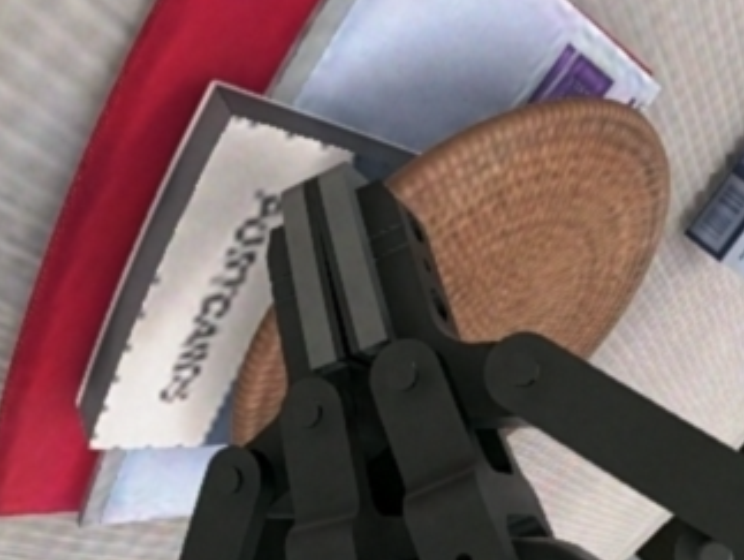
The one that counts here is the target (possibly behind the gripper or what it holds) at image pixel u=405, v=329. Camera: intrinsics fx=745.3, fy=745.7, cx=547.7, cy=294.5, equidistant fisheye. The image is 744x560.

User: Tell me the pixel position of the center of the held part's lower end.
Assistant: (473, 327)
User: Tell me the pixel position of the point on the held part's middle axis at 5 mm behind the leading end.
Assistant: (484, 337)
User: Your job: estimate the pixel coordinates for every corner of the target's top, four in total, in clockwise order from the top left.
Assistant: (233, 111), (628, 244), (490, 431), (87, 451)
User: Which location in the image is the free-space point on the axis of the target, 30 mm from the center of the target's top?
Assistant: (463, 398)
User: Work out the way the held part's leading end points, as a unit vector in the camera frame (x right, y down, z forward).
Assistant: [-0.65, -0.63, 0.42]
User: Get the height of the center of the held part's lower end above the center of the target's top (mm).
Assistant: 10
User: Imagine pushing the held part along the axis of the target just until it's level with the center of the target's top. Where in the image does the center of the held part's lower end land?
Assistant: (455, 306)
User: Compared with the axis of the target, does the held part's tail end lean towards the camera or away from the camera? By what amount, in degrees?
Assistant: 3° away
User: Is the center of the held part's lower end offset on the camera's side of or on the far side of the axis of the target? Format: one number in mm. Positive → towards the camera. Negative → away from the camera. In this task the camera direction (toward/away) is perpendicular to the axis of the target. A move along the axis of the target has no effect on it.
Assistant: -9
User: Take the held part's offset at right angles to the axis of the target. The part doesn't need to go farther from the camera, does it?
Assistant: No, it doesn't.
